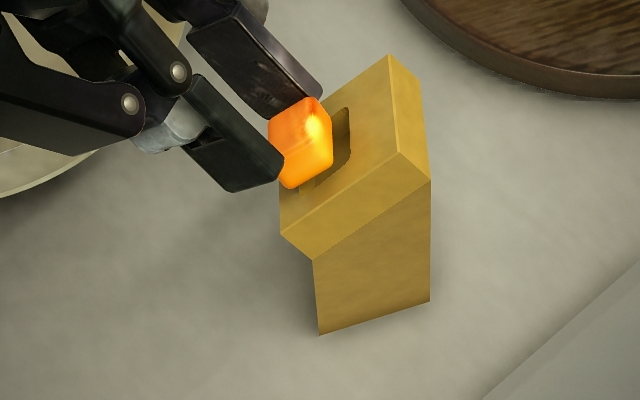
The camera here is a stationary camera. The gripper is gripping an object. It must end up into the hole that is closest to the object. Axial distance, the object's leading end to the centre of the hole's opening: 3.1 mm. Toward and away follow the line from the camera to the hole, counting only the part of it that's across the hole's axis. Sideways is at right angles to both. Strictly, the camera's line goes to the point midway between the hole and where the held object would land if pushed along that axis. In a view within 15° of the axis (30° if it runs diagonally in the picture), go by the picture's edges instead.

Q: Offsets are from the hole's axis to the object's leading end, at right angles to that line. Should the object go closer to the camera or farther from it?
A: Farther
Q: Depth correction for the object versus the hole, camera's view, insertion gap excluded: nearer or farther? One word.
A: farther
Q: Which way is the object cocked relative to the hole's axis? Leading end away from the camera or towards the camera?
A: Away
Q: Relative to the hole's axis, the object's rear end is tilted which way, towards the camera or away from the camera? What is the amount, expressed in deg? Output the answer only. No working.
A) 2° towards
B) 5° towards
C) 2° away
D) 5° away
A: B
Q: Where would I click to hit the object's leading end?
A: [312, 156]
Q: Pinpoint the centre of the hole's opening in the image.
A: [324, 151]
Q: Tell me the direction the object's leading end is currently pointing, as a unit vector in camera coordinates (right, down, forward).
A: [0.53, 0.62, 0.58]
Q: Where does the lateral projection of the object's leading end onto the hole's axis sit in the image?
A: [316, 145]
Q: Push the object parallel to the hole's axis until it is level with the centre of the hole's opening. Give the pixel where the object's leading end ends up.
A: [319, 162]
